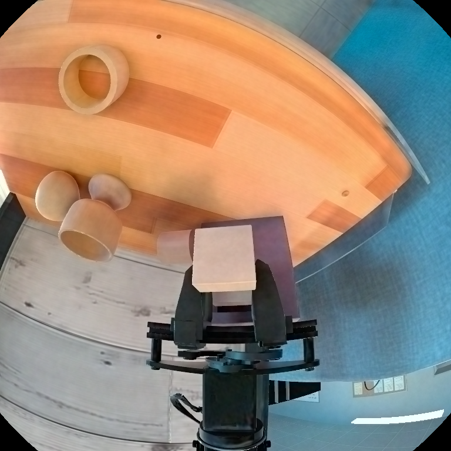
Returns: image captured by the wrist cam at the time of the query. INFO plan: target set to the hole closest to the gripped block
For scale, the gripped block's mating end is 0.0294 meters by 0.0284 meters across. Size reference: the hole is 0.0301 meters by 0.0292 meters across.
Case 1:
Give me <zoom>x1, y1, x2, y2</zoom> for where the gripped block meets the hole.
<zoom>180, 200, 300, 320</zoom>
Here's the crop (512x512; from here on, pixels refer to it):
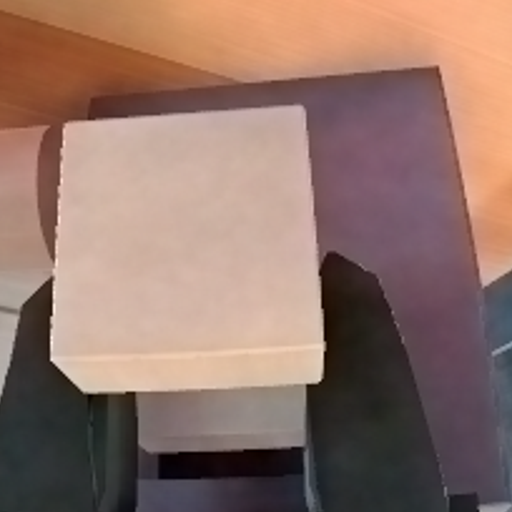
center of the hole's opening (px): x=215, y=395
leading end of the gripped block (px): x=229, y=368
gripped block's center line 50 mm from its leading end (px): x=194, y=264
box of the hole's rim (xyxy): [131, 312, 303, 480]
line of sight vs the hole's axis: 20°
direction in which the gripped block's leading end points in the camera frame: [0.12, 0.52, 0.84]
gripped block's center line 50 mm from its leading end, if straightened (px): x=180, y=229
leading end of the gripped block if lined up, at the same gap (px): x=213, y=389
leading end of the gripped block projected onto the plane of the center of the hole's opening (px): x=231, y=375

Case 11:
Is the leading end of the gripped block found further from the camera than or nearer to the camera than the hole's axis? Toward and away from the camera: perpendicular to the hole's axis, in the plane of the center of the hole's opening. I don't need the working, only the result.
further

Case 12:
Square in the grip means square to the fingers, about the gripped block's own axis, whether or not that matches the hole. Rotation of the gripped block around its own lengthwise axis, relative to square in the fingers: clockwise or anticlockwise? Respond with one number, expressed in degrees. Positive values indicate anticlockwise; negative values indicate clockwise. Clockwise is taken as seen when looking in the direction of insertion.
+1

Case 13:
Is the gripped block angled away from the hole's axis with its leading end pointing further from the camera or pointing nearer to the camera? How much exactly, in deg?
further, 6°

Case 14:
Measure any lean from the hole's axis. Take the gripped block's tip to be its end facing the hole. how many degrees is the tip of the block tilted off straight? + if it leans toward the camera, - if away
-6°

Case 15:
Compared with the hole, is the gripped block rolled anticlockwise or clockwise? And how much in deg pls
0°

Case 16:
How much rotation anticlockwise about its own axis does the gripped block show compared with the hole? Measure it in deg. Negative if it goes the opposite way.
0
